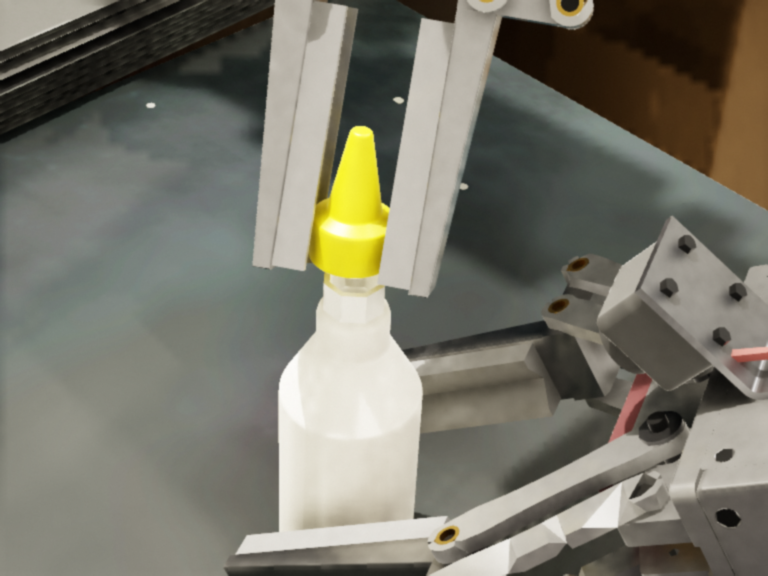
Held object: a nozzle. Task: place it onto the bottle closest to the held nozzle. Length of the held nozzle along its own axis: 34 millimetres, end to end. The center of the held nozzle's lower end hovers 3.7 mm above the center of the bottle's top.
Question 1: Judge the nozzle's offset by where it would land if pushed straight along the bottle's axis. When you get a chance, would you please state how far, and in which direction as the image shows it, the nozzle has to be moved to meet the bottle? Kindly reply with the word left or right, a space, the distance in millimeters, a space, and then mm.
right 1.3 mm

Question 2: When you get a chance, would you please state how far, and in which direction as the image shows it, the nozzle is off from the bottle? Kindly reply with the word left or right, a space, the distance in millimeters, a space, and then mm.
left 1.3 mm

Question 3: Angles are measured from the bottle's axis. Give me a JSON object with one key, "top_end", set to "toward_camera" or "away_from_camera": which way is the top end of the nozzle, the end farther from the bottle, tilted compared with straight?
{"top_end": "away_from_camera"}

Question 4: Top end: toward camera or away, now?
away

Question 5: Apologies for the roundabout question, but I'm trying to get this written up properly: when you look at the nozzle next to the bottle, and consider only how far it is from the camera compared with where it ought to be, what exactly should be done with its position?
Move it closer to the camera

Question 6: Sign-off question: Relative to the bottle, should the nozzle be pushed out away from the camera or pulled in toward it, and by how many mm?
In toward the camera, 2.8 mm

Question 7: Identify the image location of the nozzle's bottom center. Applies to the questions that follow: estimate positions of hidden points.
(350, 256)

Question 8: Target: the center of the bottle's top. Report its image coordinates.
(355, 276)

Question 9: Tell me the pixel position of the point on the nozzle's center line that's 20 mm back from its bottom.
(356, 183)

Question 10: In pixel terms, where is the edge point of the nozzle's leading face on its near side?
(349, 280)

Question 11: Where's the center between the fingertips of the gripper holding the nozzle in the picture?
(347, 267)

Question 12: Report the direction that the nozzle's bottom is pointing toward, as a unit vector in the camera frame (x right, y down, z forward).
[-0.09, 0.83, 0.55]

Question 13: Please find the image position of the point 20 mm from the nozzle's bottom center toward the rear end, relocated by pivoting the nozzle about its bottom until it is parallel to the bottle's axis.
(352, 189)

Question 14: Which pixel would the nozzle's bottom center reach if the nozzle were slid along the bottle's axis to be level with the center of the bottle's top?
(349, 268)
